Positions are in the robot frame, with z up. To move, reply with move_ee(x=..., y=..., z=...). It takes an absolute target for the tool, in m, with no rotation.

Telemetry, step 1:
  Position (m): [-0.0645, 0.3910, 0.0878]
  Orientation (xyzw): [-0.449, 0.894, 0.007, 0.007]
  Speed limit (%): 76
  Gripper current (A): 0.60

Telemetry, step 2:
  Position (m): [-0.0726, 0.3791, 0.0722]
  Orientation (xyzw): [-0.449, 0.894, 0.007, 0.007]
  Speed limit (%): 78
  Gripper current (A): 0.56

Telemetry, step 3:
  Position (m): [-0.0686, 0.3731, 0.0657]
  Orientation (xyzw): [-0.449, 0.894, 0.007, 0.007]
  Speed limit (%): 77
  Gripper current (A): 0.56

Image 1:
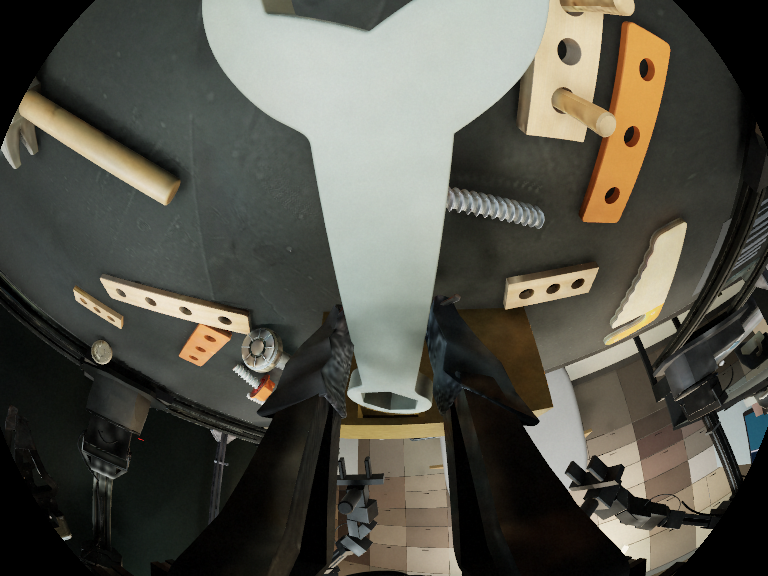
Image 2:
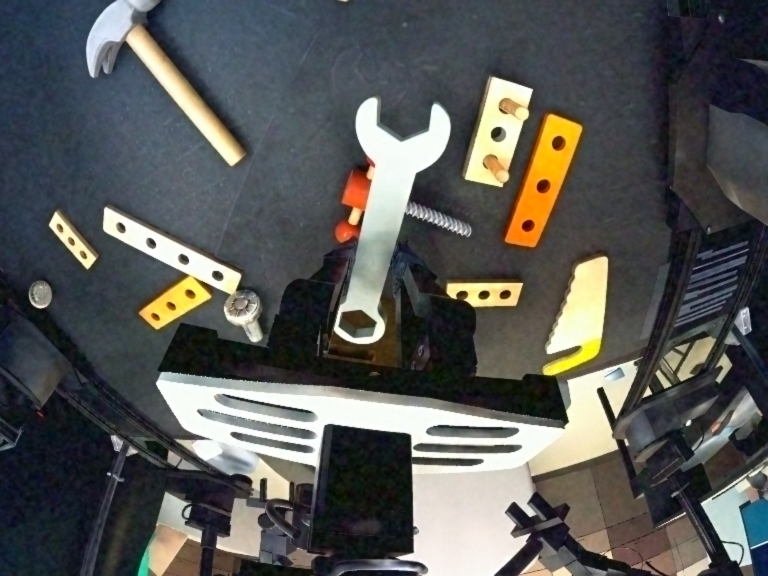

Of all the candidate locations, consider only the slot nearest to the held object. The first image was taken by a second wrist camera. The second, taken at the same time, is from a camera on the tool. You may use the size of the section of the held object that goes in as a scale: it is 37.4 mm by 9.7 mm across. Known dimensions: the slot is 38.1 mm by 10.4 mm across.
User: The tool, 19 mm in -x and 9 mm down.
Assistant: move_ee(x=-0.0876, y=0.3731, z=0.0567)
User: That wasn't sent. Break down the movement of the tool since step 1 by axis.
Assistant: [-0.0041, -0.0179, -0.0221]
